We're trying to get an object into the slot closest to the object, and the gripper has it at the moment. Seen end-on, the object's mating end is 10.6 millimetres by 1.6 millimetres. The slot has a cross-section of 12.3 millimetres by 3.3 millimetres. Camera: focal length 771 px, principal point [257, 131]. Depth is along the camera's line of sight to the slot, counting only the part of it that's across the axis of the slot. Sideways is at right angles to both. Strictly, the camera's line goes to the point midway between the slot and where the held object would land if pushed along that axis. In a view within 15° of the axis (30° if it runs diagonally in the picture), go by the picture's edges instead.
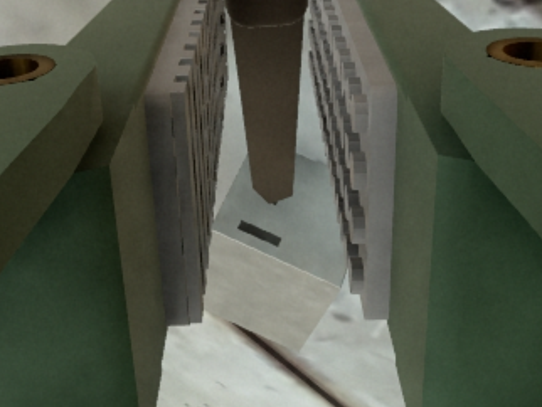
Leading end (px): [272, 201]
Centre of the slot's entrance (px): [259, 233]
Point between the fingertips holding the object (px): [266, 14]
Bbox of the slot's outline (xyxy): [237, 219, 281, 247]
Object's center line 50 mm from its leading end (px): [268, 94]
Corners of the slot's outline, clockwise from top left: [241, 219], [281, 238], [278, 247], [237, 228]
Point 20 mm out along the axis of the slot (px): [278, 191]
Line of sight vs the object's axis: 26°
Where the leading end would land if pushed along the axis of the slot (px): [257, 234]
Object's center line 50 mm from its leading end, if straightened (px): [332, 67]

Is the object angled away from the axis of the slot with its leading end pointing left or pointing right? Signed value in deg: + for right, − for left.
11

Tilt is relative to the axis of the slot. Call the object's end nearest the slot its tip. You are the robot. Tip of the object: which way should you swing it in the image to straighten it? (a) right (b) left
b

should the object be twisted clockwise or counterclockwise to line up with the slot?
clockwise

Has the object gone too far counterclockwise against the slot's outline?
Yes

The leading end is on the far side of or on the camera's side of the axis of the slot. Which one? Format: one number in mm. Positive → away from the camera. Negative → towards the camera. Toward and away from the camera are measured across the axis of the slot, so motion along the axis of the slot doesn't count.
-0.7

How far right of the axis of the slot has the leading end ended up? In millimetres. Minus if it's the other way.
-0.4

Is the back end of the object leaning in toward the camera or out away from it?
toward
